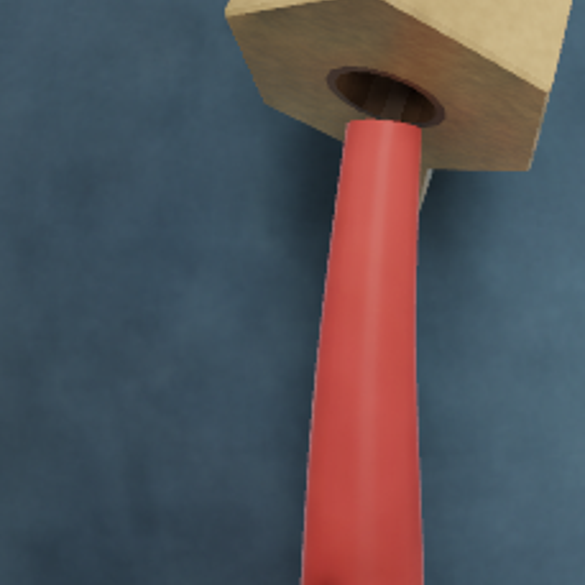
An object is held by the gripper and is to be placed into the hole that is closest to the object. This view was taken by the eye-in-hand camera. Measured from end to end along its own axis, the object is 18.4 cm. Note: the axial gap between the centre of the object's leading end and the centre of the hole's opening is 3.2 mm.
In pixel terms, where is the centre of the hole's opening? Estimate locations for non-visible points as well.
[385, 98]

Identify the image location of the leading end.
[384, 126]

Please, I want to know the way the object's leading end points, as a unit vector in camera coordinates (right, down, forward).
[0.07, -0.98, 0.17]

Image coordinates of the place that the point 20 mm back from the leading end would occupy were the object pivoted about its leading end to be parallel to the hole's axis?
[321, 303]

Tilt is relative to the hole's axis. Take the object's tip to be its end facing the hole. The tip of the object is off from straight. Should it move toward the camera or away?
away

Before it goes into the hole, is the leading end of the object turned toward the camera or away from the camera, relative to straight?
toward

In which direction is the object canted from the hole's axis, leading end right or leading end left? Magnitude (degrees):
15.1° left

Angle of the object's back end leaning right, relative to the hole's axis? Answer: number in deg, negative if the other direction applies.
15.1

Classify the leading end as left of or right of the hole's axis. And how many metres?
0.0009 m right
